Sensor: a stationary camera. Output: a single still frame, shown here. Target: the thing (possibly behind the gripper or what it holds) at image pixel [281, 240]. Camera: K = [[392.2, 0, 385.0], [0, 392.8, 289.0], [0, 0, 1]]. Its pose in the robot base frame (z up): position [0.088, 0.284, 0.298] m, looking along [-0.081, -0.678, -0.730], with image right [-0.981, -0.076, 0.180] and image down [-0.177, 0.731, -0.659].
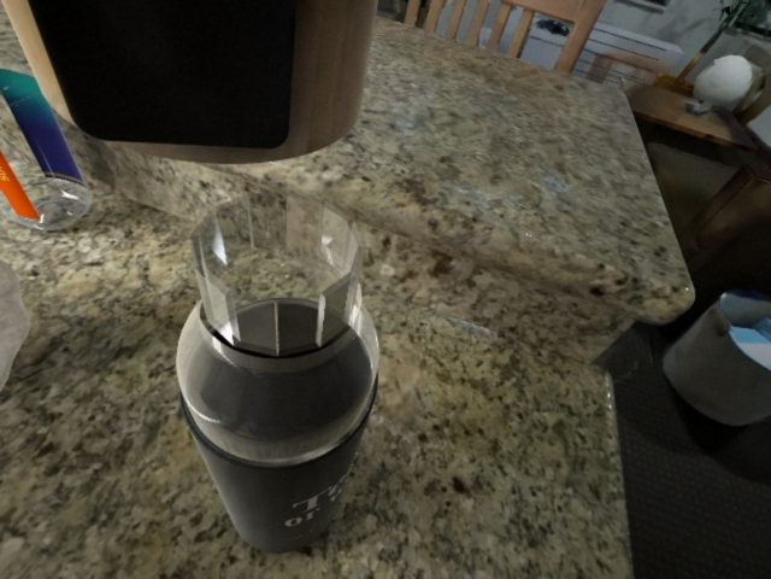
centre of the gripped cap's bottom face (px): (219, 85)
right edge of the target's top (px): (363, 238)
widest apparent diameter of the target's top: 174 px
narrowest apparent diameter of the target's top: 114 px
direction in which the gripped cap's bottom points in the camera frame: [-0.20, 0.64, 0.74]

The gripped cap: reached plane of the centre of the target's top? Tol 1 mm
no
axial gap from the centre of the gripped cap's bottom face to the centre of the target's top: 38.5 mm
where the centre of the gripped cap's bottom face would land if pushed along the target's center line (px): (239, 248)

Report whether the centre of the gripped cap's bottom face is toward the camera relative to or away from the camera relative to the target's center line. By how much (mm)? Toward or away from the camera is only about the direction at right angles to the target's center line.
2.3 mm toward

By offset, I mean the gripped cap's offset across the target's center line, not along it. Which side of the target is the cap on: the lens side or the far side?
the lens side

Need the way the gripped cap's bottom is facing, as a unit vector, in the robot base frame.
[0.02, -0.02, -1.00]

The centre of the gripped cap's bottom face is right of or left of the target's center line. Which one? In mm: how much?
10.2 mm left

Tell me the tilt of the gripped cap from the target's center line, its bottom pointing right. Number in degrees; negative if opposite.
-1

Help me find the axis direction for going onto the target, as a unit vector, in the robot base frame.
[0.00, 0.00, -1.00]

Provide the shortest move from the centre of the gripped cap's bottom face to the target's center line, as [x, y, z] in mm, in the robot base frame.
[-8.9, -5.4, 0.0]

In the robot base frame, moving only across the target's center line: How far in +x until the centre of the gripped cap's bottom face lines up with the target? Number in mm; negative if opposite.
-8.9

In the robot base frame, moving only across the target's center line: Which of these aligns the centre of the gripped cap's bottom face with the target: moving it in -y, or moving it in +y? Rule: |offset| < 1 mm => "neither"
-y
